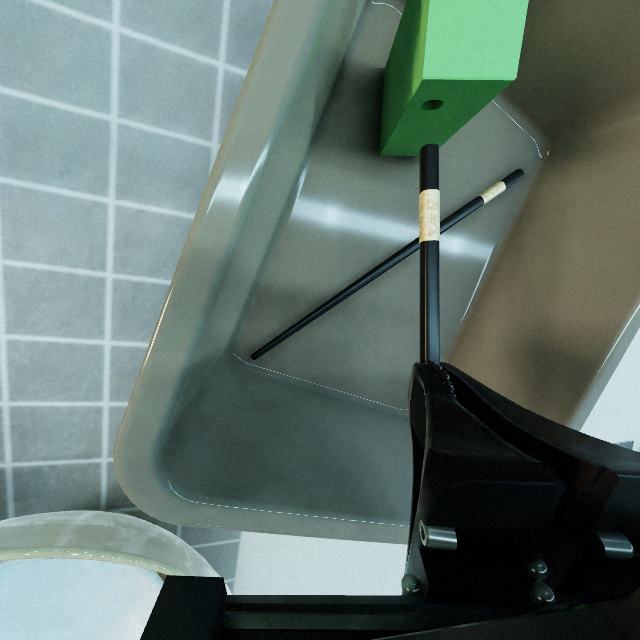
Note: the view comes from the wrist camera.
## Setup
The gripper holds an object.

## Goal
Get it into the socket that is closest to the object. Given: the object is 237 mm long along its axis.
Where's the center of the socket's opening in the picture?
[431, 105]
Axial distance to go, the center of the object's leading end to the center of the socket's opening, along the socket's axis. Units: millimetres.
17.4 mm
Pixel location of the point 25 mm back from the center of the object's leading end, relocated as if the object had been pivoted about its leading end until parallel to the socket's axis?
[422, 211]
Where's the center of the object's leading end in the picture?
[429, 147]
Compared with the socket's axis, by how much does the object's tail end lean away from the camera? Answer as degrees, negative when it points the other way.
-13
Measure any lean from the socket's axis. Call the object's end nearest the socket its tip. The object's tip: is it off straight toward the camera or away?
Away, by 13°.
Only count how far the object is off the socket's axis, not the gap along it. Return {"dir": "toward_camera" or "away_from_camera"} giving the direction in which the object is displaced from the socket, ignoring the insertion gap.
{"dir": "toward_camera"}
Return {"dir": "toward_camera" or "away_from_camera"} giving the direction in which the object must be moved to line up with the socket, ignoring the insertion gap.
{"dir": "away_from_camera"}
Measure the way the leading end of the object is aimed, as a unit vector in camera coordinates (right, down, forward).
[0.00, -1.00, 0.00]
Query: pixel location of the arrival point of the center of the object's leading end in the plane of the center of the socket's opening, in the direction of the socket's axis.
[434, 99]
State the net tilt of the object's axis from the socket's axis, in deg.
14
